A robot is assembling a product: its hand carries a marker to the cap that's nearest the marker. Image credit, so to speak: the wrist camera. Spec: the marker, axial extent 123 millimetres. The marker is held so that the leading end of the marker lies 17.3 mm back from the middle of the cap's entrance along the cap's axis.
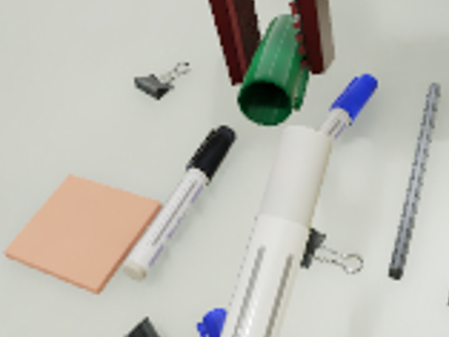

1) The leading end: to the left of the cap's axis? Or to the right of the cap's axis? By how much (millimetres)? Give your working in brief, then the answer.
Leading end at [308, 135], cap at [265, 103]
Gap along the axis ≈ 17.3 mm
Pushed straight in, it lands at [316, 98]
Its miss has a component of 48.1 px to the right
Scale that way ≈ 3.61 px/mm
Offset = 48.1 / 3.61 = 13.3 mm
Answer: 13.3 mm right
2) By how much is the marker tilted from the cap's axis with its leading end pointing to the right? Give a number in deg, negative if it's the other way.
1
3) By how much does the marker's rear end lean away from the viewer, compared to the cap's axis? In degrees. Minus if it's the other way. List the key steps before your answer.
If it were straight, the marker would be seen about 37° from end-on
It's seen about 71° from end-on
Its rear end leans 71 - 37 = 34° away from the viewer, so its leading end points toward the viewer
Answer: 34
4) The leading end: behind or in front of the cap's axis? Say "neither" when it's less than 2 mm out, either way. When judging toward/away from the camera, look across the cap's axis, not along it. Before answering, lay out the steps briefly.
Leading end at [308, 135], cap at [265, 103]
Gap along the axis ≈ 17.3 mm
Pushed straight in, it lands at [316, 98]
Its miss has a component of 17.3 px toward the viewer
Scale that way ≈ 2.98 px/mm
Offset = 17.3 / 2.98 = 5.8 mm
Answer: in front
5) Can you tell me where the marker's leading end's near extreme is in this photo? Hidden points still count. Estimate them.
[311, 126]
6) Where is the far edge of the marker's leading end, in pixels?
[305, 143]
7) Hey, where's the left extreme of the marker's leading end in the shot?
[283, 128]
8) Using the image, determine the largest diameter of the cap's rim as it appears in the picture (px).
51
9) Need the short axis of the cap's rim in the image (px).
42
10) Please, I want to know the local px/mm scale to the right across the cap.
3.6
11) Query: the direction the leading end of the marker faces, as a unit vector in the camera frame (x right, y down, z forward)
[0.29, -0.92, 0.28]
